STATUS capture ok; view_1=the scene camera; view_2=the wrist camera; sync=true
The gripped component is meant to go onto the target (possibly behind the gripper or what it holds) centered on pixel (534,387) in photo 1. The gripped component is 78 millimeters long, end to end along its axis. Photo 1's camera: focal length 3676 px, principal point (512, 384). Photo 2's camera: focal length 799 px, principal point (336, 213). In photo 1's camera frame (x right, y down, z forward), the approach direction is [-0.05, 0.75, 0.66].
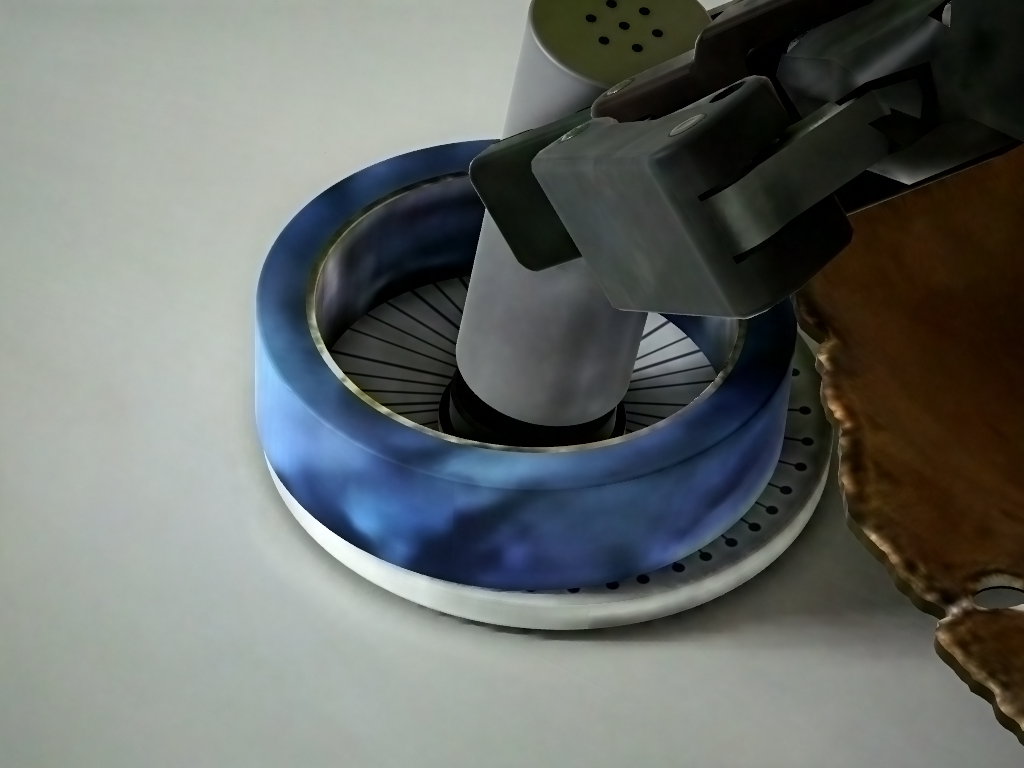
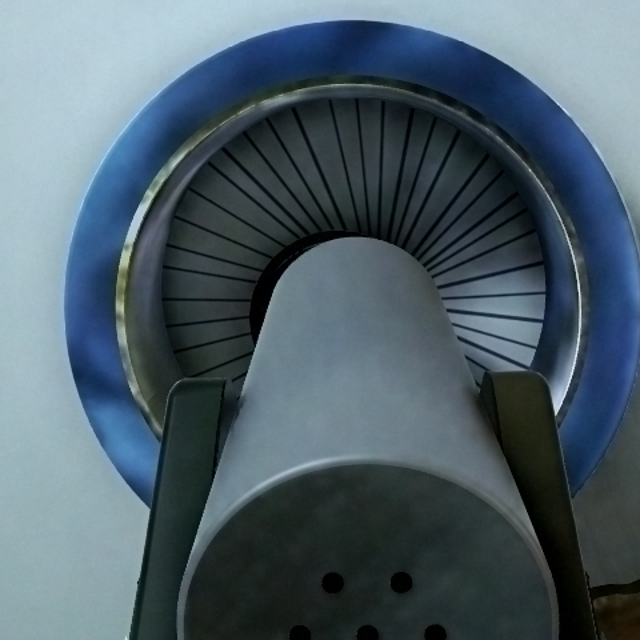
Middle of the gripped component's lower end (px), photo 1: (543, 361)
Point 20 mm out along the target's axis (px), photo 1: (540, 300)
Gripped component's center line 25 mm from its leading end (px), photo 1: (567, 260)
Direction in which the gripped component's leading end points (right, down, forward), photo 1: [-0.16, 0.69, 0.71]
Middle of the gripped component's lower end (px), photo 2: (355, 323)
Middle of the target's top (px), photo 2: (336, 325)
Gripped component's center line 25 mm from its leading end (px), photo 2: (357, 378)
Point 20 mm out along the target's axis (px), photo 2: (332, 350)
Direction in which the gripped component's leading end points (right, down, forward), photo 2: [0.01, -0.19, 0.98]
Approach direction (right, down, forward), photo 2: [0.03, -0.06, 1.00]
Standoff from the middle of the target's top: 3 mm
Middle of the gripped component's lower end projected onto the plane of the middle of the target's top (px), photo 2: (356, 319)
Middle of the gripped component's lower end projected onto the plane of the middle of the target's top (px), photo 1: (542, 374)
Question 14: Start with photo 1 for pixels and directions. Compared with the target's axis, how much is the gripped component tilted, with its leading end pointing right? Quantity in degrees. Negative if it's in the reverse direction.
-7
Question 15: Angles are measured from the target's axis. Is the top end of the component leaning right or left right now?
Right
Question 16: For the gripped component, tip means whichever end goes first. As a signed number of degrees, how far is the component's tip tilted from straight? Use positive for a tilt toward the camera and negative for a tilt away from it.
-4°
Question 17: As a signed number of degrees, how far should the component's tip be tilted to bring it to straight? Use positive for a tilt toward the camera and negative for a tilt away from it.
+4°
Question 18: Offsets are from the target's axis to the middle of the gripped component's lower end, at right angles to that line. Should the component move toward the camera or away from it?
toward
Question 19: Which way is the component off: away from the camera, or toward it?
away
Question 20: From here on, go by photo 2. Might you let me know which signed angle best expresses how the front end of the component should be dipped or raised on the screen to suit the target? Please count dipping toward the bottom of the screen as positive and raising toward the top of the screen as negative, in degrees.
+8°
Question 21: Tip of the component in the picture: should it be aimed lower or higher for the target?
lower
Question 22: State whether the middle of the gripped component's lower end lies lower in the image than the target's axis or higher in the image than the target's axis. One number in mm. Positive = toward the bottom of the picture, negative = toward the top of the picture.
-1
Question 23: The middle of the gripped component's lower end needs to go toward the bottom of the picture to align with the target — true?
Yes
